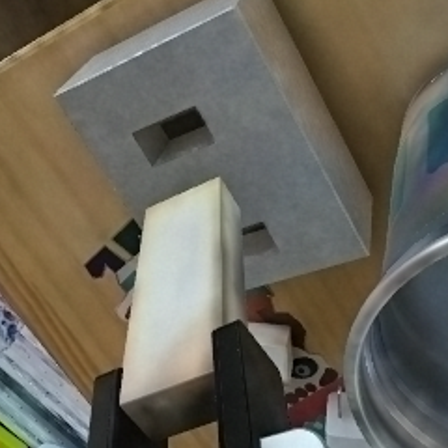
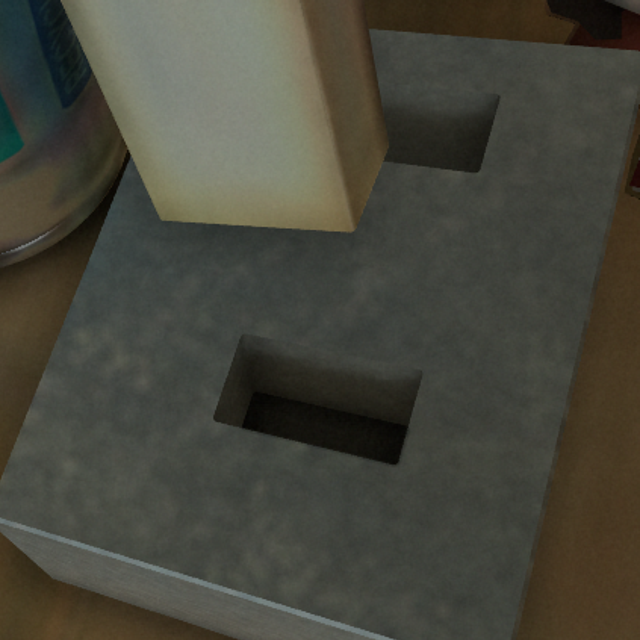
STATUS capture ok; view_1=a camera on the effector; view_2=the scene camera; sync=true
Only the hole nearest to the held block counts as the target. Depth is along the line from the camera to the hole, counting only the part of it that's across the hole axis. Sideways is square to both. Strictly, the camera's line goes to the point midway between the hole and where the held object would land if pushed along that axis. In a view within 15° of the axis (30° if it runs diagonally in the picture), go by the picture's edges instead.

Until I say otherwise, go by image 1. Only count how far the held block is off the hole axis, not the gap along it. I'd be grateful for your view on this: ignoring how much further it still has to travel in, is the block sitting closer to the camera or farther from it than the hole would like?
farther

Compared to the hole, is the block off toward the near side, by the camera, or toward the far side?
Toward the far side, 1 mm.

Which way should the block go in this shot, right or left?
It should go left.

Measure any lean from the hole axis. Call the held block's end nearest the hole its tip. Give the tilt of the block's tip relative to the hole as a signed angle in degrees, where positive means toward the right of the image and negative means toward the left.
-12°

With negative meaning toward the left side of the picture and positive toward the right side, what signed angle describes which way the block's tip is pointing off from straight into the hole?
-12°

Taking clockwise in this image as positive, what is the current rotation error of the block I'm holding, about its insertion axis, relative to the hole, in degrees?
+2°

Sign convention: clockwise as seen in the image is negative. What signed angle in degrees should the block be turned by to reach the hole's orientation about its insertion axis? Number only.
2
